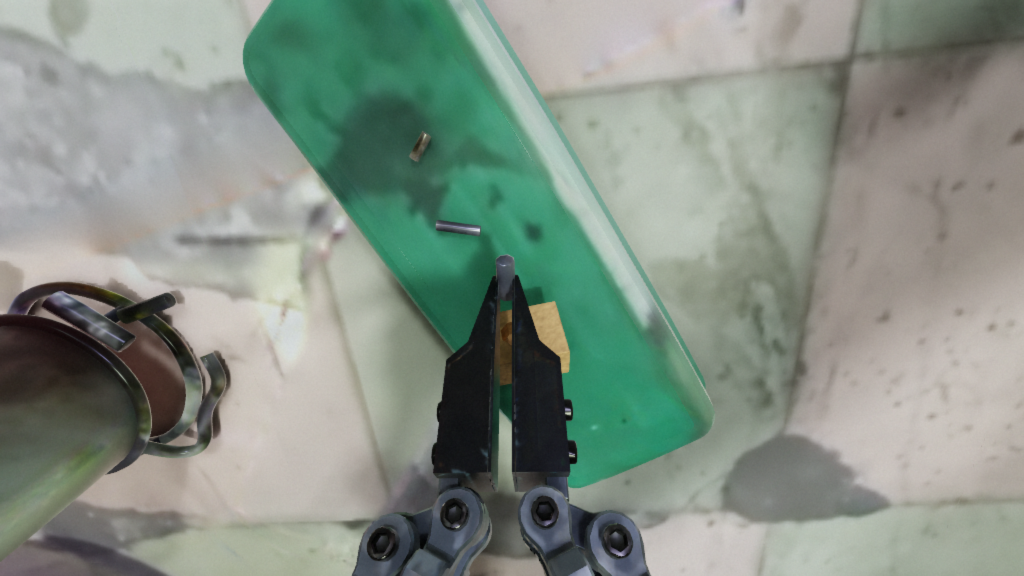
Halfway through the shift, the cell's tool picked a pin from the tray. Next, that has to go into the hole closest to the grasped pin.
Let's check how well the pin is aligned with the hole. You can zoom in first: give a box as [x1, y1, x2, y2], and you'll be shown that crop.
[440, 240, 600, 400]
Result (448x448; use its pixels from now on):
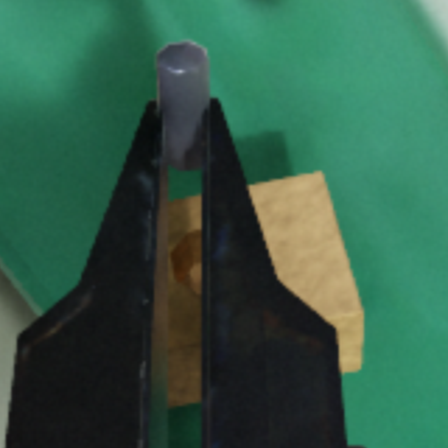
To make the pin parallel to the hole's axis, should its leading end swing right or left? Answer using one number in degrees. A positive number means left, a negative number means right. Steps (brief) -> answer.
Leading end at x=186, y=154
10 mm back along its center line: x=183, y=93
If it were straight, that would be at x=176, y=101
The difference has a component of 8.2 px right
At about 9.13 px/mm, that's 8.2 / 9.13 = 0.9 mm
Its back end leans asin(0.9 / 10) = 5° that way, so its leading end points left
So: -5
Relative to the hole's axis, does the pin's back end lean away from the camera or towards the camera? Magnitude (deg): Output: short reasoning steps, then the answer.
If it were straight, the pin would be seen about 37° from end-on
It's seen about 42° from end-on
Its back end leans 42 - 37 = 5° away from the camera, so its leading end points towards the camera
So: 5° away
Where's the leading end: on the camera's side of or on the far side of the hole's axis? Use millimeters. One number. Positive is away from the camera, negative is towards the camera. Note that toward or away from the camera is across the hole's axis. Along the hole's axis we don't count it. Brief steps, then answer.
Leading end at x=186, y=154, hole at x=210, y=259
Gap along the axis ≈ 28.8 mm
Pushed straight in, it lands at x=209, y=276
Its miss has a component of 16.4 px towards the camera
Scale that way ≈ 6.26 px/mm
Offset = 16.4 / 6.26 = 2.6 mm
So: -2.6
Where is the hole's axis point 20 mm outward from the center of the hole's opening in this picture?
x=195, y=178
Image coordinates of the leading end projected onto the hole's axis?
x=187, y=136
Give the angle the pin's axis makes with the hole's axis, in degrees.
7
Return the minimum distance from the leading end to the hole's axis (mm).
2.7
